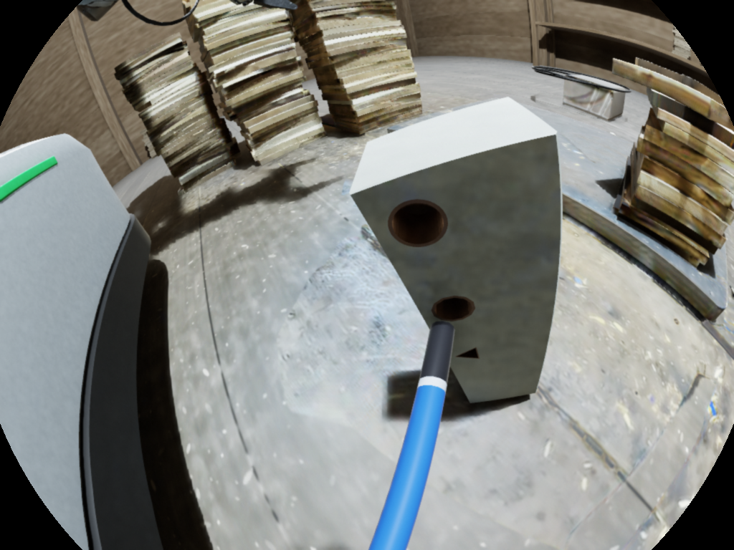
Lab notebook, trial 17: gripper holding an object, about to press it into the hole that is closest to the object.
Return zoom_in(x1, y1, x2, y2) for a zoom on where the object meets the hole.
zoom_in(370, 270, 540, 440)
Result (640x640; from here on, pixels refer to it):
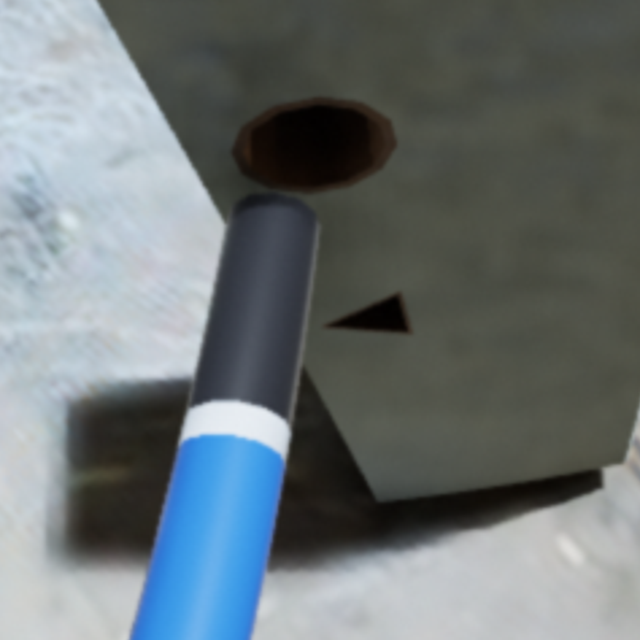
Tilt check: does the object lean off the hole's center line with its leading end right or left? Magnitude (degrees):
8.5° right
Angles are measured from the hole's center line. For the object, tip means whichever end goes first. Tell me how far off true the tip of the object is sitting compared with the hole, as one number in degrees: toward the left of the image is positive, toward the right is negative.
-8.5°
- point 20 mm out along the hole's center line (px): (328, 389)
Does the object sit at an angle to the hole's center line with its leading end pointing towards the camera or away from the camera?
away
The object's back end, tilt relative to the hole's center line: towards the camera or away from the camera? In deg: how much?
8.0° towards
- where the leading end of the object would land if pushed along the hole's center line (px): (274, 187)
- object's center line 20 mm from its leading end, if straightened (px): (280, 442)
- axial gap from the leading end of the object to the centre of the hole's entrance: 2.0 mm
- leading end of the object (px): (275, 208)
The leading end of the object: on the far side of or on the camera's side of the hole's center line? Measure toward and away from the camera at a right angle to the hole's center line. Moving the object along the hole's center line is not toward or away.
far side
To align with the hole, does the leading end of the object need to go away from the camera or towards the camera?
towards
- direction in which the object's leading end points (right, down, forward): [0.30, -0.65, 0.70]
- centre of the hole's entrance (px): (314, 148)
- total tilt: 11.6°
